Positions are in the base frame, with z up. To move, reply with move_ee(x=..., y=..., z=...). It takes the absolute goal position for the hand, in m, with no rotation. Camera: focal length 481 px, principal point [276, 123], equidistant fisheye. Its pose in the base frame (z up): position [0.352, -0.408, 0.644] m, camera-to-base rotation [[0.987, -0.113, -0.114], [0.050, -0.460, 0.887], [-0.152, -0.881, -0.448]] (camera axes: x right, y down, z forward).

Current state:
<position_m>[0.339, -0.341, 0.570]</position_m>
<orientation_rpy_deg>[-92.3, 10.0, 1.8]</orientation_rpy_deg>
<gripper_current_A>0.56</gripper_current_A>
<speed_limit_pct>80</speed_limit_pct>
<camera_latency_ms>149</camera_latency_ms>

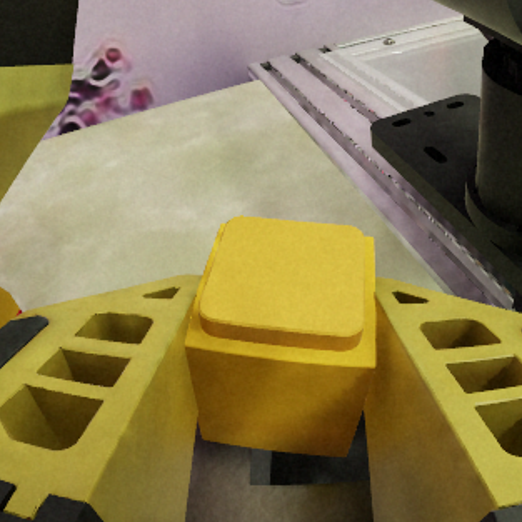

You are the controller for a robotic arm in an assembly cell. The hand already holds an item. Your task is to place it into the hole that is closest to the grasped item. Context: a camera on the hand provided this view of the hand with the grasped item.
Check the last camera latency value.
149 ms
